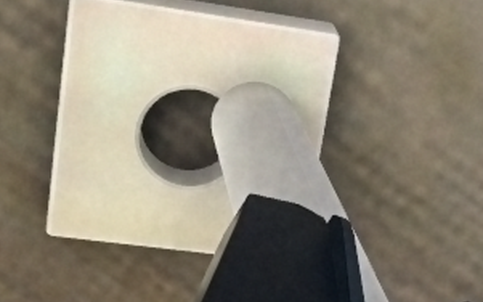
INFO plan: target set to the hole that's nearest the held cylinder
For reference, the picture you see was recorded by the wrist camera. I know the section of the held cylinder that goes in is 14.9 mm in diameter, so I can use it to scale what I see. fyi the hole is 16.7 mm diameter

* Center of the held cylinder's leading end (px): [254, 123]
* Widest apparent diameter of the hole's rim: 101 px
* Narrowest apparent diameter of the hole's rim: 96 px
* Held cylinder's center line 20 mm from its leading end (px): [264, 156]
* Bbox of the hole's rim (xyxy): [139, 90, 239, 185]
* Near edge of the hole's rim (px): [181, 90]
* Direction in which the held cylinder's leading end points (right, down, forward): [-0.18, -0.39, 0.90]
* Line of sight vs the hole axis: 17°
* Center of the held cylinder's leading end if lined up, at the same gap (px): [190, 140]
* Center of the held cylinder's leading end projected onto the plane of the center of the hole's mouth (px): [253, 121]
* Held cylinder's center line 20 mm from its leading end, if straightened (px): [262, 158]

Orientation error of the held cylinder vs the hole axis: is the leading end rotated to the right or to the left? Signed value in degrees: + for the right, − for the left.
-1

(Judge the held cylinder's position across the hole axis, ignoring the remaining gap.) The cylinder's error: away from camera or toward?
Toward the camera.

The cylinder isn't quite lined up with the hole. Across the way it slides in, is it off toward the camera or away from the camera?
toward
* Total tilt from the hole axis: 1°
